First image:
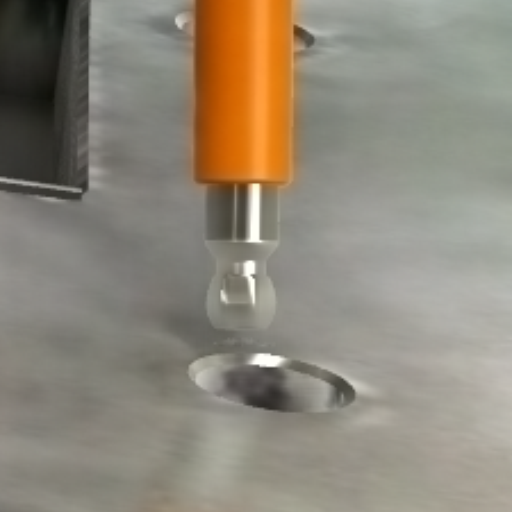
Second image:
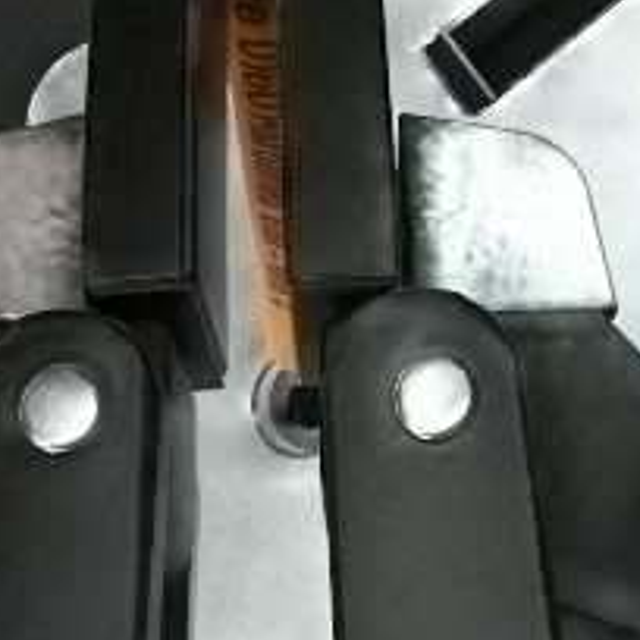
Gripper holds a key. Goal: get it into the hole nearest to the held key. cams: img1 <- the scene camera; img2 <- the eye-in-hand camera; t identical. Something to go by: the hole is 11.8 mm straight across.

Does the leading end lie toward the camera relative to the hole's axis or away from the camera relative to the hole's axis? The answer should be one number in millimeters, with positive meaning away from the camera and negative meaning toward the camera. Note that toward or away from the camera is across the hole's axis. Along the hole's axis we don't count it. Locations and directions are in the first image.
3.1
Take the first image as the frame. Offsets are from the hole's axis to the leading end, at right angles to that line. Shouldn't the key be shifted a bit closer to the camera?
Yes
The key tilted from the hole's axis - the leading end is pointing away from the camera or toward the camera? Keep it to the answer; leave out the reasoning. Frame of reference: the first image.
Toward
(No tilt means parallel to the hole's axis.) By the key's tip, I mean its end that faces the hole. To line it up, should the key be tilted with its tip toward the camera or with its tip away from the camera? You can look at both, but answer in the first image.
Tilt it 19° with its tip away from the camera.
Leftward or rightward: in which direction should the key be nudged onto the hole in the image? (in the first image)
Rightward
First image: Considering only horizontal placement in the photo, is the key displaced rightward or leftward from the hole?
It's displaced leftward.
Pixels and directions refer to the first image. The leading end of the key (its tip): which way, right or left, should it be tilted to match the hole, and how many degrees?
Left, 9°
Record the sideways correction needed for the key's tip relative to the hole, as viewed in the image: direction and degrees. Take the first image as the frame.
Left, 9°
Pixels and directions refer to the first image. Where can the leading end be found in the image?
(240, 329)
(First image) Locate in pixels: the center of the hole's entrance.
(271, 382)
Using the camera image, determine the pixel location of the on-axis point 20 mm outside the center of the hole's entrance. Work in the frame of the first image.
(310, 139)
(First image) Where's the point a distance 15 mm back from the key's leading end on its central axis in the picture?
(242, 137)
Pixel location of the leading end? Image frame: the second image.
(301, 369)
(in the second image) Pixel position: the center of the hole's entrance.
(298, 404)
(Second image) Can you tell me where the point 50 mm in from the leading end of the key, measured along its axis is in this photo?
(285, 222)
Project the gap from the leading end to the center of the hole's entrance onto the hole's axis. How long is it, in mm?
2.9 mm
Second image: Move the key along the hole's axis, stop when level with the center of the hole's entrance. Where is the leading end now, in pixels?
(306, 369)
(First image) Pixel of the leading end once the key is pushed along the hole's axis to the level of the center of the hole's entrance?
(235, 364)
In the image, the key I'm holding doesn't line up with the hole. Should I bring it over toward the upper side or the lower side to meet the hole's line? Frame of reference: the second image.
lower
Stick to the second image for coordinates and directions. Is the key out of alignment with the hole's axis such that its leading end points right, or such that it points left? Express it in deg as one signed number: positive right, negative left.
-12
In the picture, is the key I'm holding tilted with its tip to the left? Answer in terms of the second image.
Yes
